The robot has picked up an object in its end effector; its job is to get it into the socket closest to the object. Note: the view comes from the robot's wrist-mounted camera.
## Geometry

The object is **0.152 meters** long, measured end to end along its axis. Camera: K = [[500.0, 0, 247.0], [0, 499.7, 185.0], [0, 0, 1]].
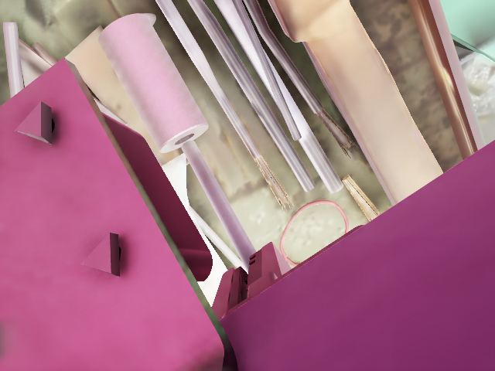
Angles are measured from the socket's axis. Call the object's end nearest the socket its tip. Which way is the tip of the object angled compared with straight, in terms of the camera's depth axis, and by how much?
Away from the camera, 23°
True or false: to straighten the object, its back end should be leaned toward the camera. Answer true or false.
false
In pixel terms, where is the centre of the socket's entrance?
[184, 139]
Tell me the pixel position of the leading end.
[188, 145]
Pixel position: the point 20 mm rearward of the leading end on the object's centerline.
[215, 193]
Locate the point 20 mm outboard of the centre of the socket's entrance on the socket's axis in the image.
[214, 192]
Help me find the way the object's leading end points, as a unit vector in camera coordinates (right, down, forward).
[-0.46, -0.77, 0.44]
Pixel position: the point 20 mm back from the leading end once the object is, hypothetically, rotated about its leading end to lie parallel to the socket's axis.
[218, 199]
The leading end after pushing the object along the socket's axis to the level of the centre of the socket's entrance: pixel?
[184, 138]
